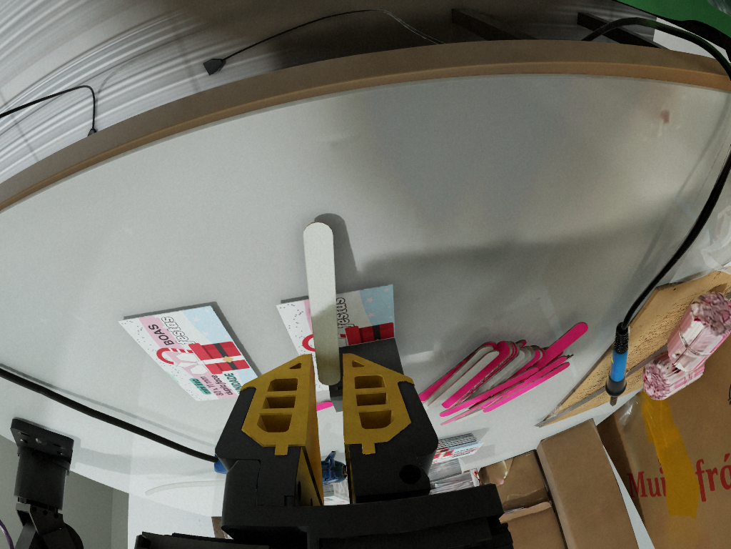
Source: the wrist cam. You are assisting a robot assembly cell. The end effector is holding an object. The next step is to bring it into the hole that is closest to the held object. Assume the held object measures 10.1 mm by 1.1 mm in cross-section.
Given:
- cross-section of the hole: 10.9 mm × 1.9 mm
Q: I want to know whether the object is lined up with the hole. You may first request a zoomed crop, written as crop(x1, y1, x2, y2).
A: crop(290, 310, 400, 420)
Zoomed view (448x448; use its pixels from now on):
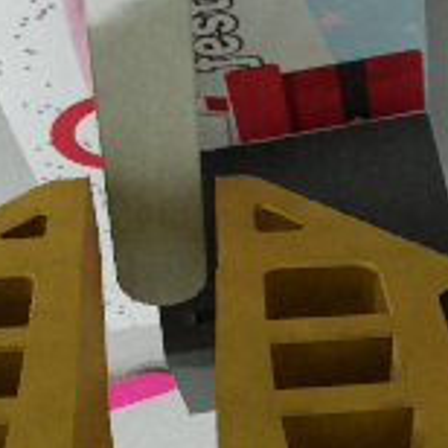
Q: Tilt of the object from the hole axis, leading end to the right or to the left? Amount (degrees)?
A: left, 10°
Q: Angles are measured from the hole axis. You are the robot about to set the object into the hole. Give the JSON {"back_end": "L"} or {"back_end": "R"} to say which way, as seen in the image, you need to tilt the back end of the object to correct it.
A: {"back_end": "L"}
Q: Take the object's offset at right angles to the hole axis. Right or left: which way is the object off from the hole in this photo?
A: It's off to the left.
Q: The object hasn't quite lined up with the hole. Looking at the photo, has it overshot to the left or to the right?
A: It has overshot to the left.
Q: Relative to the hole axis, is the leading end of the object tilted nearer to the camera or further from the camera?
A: nearer
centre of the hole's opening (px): [239, 309]
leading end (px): [164, 302]
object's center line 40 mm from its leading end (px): [139, 33]
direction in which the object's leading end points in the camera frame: [0.00, 0.84, 0.55]
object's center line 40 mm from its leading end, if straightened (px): [92, 121]
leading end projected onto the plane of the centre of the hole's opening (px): [172, 321]
